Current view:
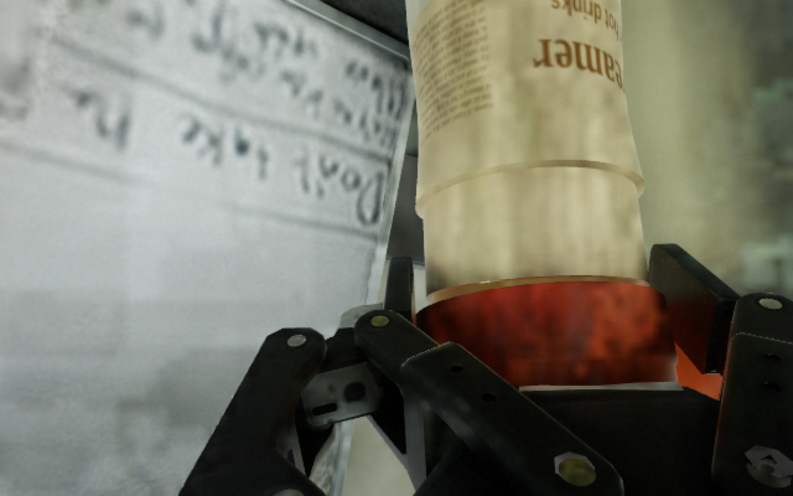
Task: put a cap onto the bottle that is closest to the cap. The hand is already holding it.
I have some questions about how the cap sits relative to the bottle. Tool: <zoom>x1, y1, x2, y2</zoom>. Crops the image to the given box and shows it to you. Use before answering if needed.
<zoom>310, 50, 740, 480</zoom>
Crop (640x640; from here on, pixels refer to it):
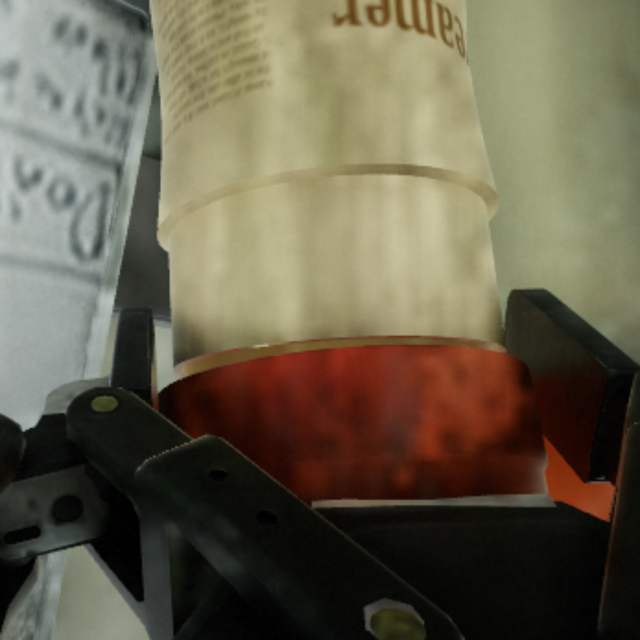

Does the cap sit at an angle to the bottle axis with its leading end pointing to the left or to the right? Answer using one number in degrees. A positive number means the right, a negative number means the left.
-1.7

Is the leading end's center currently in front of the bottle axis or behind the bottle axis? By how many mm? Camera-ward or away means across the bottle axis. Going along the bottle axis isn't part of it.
Unclear from this view: probably between 15.0 mm in front and 2.0 mm in front. A closer look or another angle would help.

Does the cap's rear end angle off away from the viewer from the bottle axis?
No

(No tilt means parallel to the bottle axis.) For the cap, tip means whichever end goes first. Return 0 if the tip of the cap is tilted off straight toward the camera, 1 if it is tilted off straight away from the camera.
1
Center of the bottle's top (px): (329, 366)
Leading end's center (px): (331, 391)
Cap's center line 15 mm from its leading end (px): (340, 464)
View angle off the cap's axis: 79.0°
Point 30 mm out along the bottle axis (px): (342, 510)
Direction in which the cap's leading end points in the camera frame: [-0.03, -0.94, 0.33]
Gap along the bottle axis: 5.9 mm
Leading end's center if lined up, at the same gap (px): (331, 393)
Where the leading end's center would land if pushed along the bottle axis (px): (329, 363)
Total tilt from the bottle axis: 5.4°
